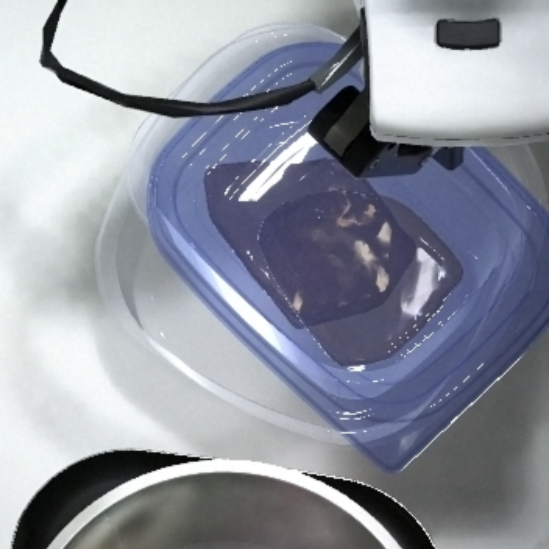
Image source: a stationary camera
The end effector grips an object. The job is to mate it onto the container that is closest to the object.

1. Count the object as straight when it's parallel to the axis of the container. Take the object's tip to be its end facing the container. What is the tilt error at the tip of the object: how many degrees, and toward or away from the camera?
2° away from the camera
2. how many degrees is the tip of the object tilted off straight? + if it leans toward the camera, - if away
-2°
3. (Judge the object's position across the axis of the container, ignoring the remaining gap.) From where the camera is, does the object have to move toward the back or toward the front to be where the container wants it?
back
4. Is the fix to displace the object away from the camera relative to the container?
Yes
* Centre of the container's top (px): [323, 199]
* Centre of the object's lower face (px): [353, 234]
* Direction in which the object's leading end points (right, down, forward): [0.15, 0.32, 0.94]
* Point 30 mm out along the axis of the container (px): [323, 170]
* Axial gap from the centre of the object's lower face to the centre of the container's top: 16 mm
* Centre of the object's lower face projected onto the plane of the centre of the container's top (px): [352, 248]
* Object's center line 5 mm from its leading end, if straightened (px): [353, 229]
